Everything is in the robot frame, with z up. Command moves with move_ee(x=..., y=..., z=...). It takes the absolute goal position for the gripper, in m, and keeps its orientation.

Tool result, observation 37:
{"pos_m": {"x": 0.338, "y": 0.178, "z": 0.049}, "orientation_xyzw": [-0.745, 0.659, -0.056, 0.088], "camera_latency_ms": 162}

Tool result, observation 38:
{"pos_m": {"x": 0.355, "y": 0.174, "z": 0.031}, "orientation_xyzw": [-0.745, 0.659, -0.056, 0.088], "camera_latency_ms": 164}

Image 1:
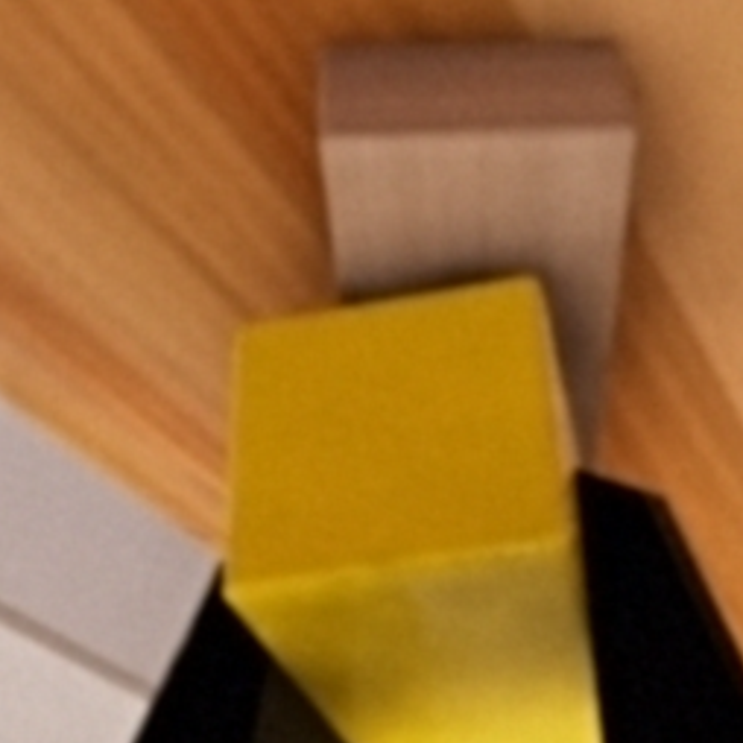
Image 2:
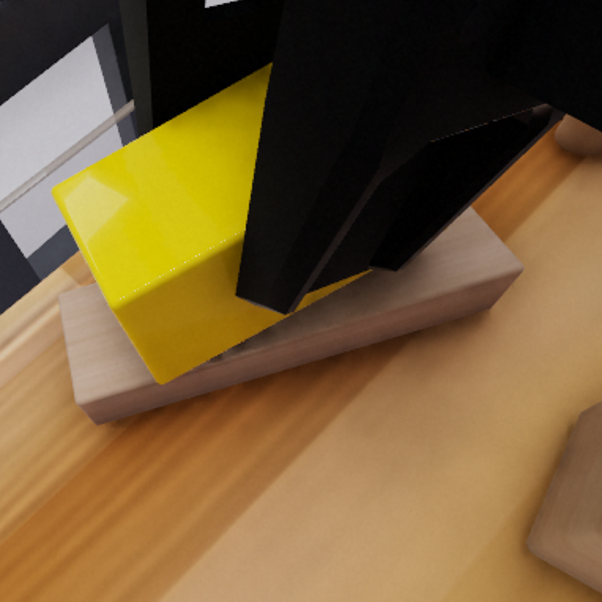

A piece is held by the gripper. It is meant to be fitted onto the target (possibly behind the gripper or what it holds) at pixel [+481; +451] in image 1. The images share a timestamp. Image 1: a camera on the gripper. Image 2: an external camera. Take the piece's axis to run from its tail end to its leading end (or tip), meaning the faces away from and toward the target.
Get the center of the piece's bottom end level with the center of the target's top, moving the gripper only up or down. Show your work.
Now at {"x": 0.355, "y": 0.174, "z": 0.031}
Move by {"x": 0.000, "y": 0.000, "z": -0.003}
x: 0.355 + 0.000 = 0.355
y: 0.174 + 0.000 = 0.174
z: 0.031 - 0.003 = 0.028
Final answer: move_ee(x=0.355, y=0.174, z=0.028)

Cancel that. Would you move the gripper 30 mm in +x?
move_ee(x=0.385, y=0.174, z=0.031)

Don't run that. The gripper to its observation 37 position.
move_ee(x=0.338, y=0.178, z=0.049)
